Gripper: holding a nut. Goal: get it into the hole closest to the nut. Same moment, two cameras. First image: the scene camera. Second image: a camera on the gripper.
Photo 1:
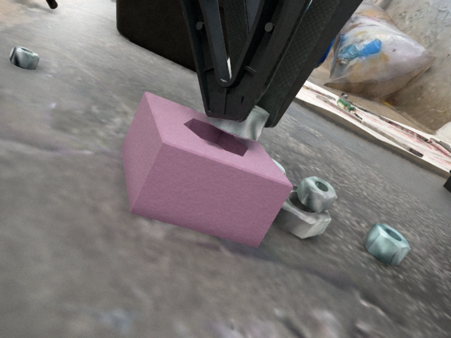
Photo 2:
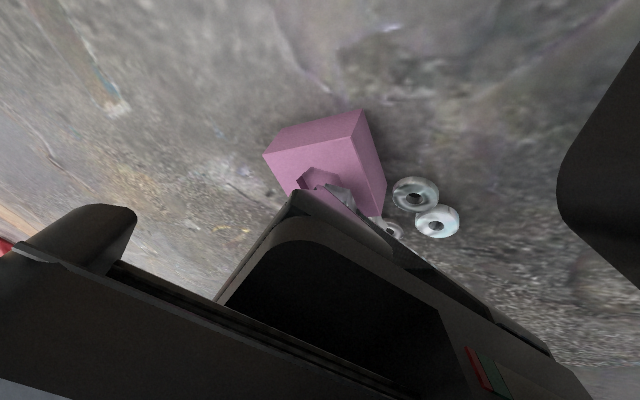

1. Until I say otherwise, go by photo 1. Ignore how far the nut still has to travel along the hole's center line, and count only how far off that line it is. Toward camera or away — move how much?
7 mm toward the camera.
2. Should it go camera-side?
Yes.
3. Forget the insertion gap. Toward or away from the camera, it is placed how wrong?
Too far away from the camera
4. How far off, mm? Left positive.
-4 mm
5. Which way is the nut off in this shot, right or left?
It's off to the right.
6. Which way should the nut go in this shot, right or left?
It should go left.
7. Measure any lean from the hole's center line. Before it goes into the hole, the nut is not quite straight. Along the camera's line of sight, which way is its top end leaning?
Away from the camera
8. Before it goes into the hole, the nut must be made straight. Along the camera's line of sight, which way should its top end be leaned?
Toward the camera
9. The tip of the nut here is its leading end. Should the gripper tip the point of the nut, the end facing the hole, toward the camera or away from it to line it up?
Away from it
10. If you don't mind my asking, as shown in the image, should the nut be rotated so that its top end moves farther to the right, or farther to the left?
Its top end should move 5° farther to the right.
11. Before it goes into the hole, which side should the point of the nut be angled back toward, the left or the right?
It should be angled back toward the left.
